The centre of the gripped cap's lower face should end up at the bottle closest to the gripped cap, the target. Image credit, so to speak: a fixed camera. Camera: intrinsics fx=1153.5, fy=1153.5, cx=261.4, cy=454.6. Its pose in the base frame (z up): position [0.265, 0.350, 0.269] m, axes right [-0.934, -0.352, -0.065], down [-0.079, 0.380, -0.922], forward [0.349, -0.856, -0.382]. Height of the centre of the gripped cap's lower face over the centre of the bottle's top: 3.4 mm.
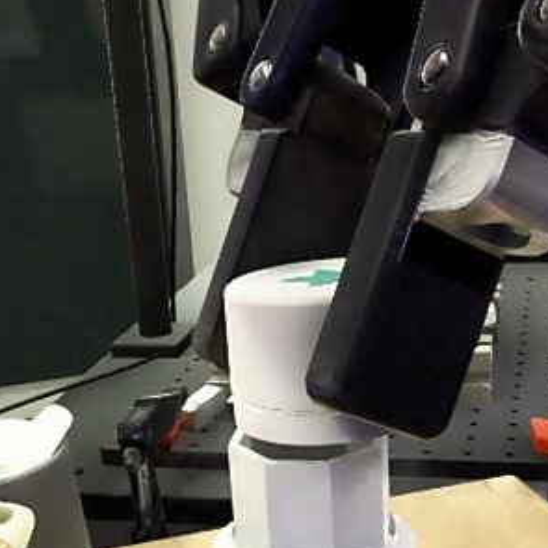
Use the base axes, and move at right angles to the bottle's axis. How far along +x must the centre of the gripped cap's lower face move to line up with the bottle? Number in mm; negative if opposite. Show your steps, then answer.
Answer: Move right ≈ -4.1 mm, along [-0.95, -0.32, 0.00]
Move farther from the camera ≈ 0.2 mm, along [0.32, -0.95, 0.00]
x: -4.1 × -0.95 + 0.2 × 0.32 = 4.0 mm
=> 4.0
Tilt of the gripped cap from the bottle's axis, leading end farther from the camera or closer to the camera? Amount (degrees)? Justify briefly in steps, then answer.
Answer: If it were straight, the gripped cap would be seen about 69° from end-on
It's seen about 72° from end-on
Its tail end leans 72 - 69 = 3° farther from the camera, so its leading end points closer to the camera
=> 3° closer
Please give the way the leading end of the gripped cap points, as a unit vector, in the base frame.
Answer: [-0.05, 0.03, -1.00]
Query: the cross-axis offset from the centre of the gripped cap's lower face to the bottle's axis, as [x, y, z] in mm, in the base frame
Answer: [4.0, 1.1, 0.0]
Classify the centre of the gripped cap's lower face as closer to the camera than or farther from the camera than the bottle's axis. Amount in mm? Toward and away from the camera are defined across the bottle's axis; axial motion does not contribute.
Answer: 0.2 mm closer
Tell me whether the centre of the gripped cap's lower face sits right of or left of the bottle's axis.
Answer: Right
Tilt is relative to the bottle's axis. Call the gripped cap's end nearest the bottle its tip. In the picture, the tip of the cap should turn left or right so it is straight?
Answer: left
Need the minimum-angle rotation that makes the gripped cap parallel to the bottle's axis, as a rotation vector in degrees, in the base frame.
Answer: [-2, -3, 0]
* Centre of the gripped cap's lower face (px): x=334, y=412
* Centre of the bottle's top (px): x=308, y=434
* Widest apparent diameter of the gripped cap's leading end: 197 px
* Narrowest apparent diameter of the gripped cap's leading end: 61 px
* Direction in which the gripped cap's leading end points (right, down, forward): [0.10, 0.94, 0.34]
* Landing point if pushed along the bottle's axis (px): x=335, y=433
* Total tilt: 3°
